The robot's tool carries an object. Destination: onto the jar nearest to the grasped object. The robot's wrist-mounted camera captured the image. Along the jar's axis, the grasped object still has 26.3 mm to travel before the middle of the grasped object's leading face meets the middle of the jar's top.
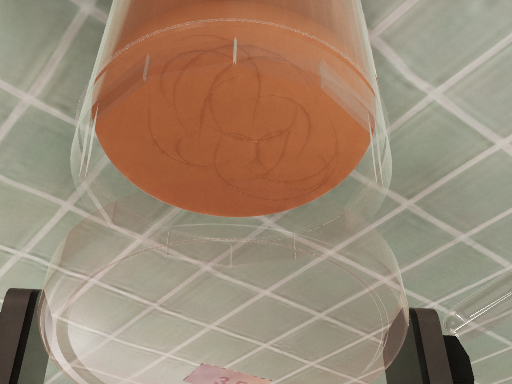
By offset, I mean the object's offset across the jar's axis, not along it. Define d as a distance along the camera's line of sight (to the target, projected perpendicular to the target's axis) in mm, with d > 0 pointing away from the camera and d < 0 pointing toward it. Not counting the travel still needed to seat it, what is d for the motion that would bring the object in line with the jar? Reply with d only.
-13.6
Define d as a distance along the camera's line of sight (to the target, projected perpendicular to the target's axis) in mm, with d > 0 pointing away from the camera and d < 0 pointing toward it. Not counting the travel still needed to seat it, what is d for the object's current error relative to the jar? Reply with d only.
13.6
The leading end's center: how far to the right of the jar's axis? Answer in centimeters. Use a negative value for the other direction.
-0.04
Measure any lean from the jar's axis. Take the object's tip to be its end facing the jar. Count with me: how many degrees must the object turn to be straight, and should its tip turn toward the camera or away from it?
5 degrees, toward the camera.
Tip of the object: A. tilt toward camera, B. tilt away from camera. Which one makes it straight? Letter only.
A
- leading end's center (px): [225, 305]
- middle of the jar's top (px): [231, 184]
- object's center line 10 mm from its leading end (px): [225, 342]
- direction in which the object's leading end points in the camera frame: [-0.03, -0.70, 0.71]
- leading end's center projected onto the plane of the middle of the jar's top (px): [229, 217]
